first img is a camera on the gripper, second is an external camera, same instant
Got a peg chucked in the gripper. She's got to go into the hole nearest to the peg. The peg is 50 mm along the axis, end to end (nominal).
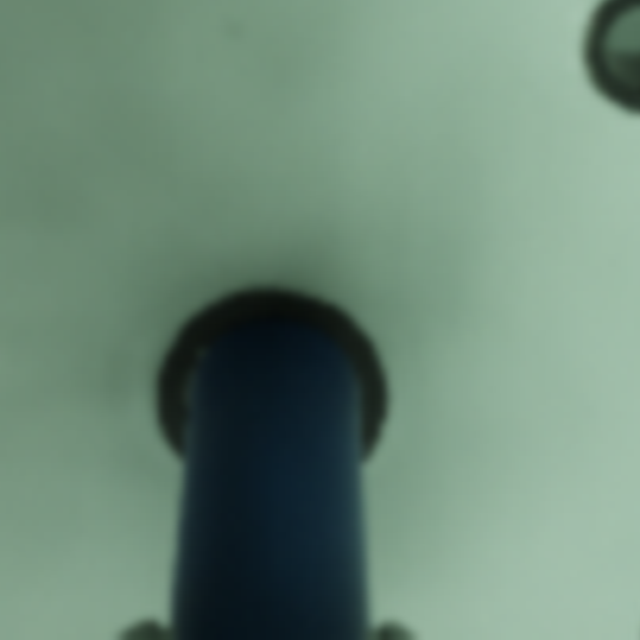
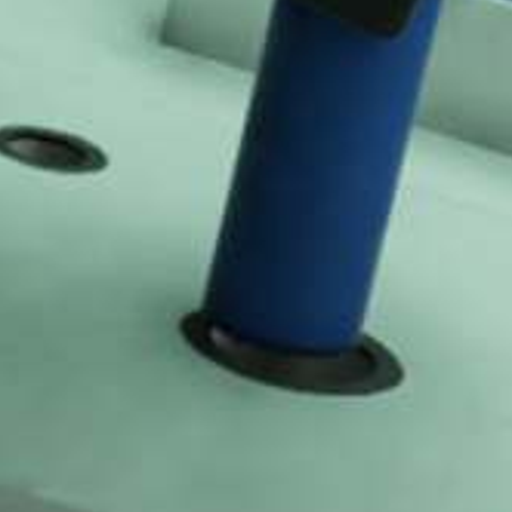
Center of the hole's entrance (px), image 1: (272, 399)
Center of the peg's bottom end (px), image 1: (274, 391)
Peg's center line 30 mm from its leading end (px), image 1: (270, 620)
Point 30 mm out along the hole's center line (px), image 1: (270, 627)
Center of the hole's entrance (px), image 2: (294, 348)
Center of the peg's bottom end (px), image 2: (279, 326)
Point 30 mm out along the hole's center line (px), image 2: (362, 69)
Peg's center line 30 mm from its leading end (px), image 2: (346, 48)
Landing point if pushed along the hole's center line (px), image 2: (275, 342)
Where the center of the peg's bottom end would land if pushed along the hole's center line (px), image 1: (274, 380)
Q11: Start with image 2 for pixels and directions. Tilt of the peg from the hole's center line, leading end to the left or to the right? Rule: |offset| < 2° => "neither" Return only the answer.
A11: neither
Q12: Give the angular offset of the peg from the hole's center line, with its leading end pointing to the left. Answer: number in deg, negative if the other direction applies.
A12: 0
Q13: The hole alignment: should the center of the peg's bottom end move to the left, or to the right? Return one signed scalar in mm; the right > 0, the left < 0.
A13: 1.9
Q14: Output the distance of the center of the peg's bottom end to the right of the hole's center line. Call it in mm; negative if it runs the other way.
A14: -1.9
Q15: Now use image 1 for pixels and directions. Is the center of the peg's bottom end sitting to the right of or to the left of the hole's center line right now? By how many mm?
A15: Right, 0.2 mm
